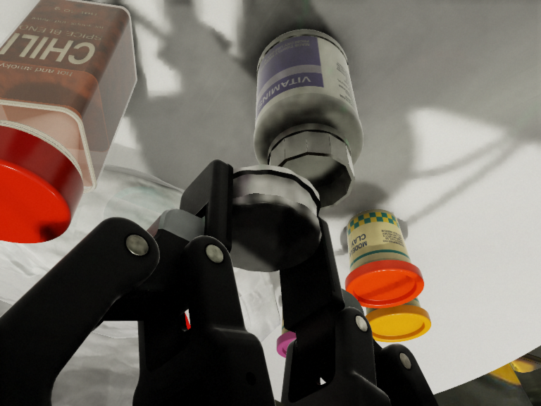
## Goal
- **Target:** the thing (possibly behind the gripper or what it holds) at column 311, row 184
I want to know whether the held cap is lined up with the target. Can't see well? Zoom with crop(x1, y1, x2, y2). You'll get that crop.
crop(100, 30, 400, 330)
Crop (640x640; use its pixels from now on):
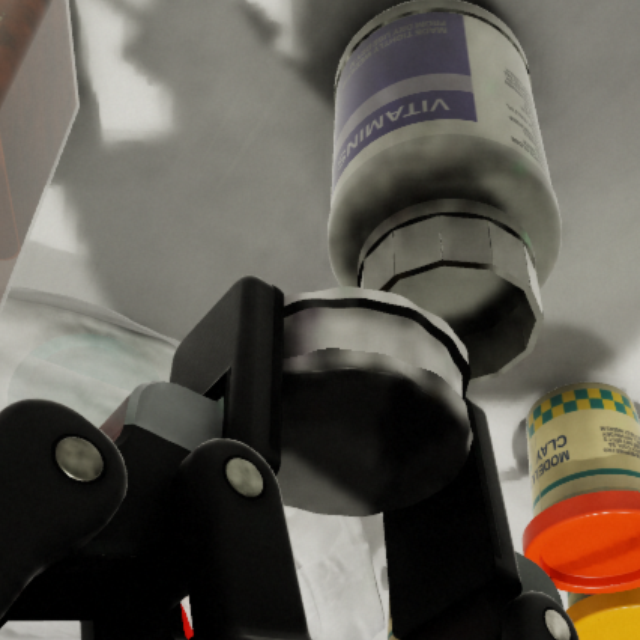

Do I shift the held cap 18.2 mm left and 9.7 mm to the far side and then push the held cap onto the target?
No. That move goes the wrong way. Move the held cap 18.2 mm right and 9.7 mm to the far side. Then push it straight on.

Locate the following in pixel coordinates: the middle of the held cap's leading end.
[346, 375]

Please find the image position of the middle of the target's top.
[450, 328]

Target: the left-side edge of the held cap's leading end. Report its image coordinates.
[224, 378]

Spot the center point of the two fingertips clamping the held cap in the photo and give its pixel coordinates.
[336, 371]

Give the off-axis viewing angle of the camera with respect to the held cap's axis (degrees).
49°

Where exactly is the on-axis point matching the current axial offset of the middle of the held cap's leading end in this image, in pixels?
[457, 409]

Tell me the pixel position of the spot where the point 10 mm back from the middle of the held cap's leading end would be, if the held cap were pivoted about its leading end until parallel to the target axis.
[345, 424]

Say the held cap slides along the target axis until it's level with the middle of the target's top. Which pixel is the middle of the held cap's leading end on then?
[348, 294]

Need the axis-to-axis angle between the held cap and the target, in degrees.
1°

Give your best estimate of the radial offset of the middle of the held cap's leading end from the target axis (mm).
20.6 mm
